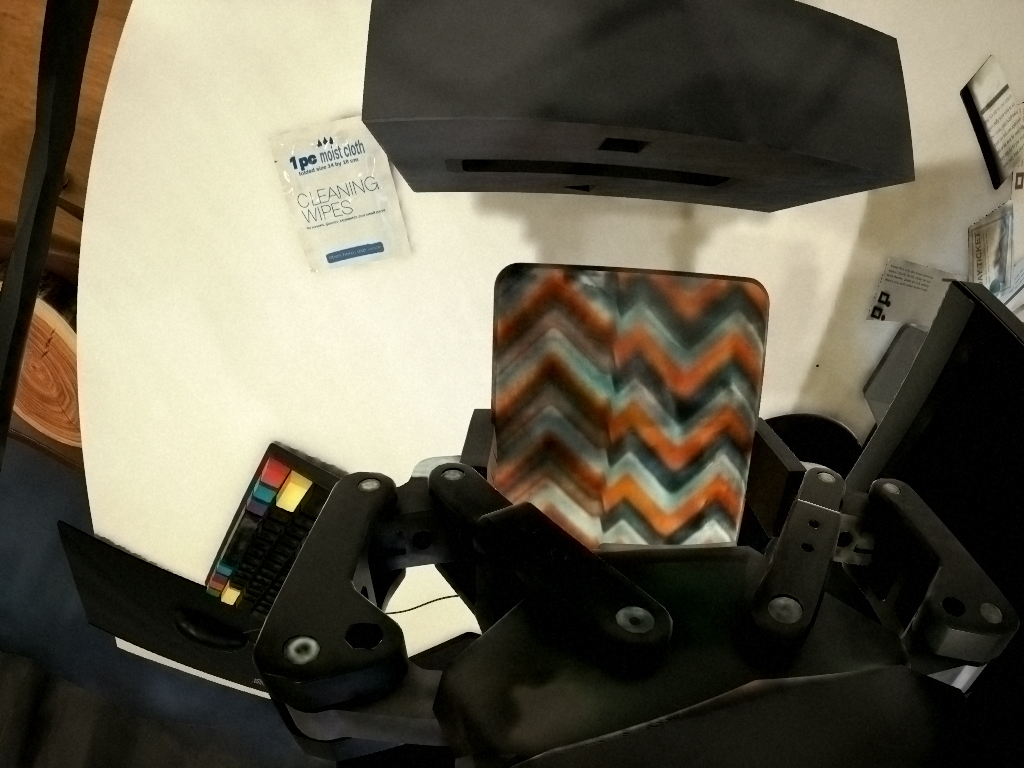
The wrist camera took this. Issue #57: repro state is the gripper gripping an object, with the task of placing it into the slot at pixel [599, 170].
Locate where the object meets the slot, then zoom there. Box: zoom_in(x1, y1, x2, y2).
zoom_in(410, 20, 950, 560)
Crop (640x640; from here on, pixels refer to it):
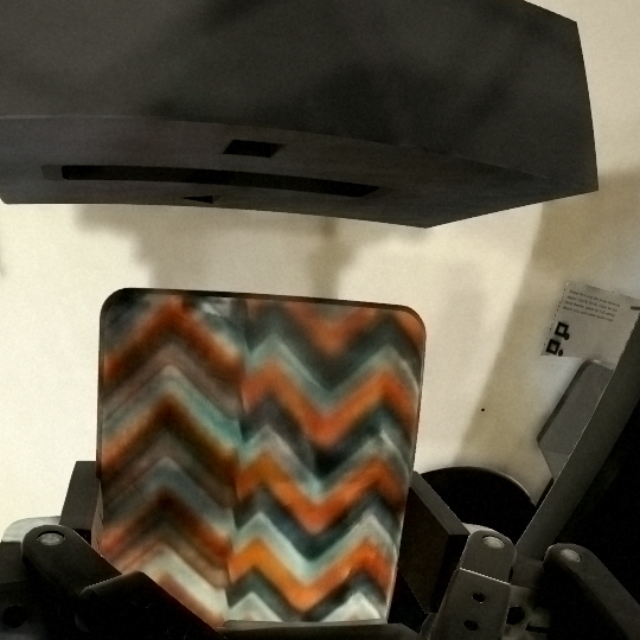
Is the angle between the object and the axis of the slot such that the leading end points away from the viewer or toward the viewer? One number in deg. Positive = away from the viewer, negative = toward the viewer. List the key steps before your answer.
Leading end at [268, 294]
50 mm back along its center line: [255, 494]
If it were straight, that would be at [260, 495]
The difference has a component of 0.6 px away from the viewer
At about 1.06 px/mm, that's 0.6 / 1.06 = 0.6 mm
Its back end leans asin(0.6 / 50) = 1° that way, so its leading end points toward the viewer
Final answer: -1
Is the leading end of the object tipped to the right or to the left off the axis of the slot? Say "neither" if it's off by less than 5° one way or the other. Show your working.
Leading end at [268, 294]
50 mm back along its center line: [255, 494]
If it were straight, that would be at [260, 495]
The difference has a component of 4.4 px to the left
At about 3.91 px/mm, that's 4.4 / 3.91 = 1.1 mm
Its back end leans asin(1.1 / 50) = 1° that way, so its leading end points to the right
Final answer: neither
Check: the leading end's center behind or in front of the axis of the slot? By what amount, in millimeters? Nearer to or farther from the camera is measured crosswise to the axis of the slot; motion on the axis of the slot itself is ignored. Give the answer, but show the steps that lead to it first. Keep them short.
Leading end at [268, 294], slot at [224, 178]
Gap along the axis ≈ 29.9 mm
Pushed straight in, it lands at [268, 175]
Its miss has a component of 3.6 px toward the viewer
Scale that way ≈ 0.94 px/mm
Offset = 3.6 / 0.94 = 3.8 mm
Final answer: In front, 3.8 mm
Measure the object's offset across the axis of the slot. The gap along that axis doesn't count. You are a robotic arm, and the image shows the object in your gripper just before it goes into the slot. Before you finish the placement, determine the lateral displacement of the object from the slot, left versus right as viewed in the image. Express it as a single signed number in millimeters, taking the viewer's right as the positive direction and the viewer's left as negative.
+10.9 mm
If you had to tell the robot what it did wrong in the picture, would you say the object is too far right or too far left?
I'd say it's too far right.
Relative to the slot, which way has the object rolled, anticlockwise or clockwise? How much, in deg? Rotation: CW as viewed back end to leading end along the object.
Anticlockwise, 5°
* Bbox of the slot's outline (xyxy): [60, 165, 383, 197]
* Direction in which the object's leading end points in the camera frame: [0.03, -0.98, -0.19]
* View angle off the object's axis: 88°
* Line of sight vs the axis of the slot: 76°
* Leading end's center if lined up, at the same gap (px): [224, 294]
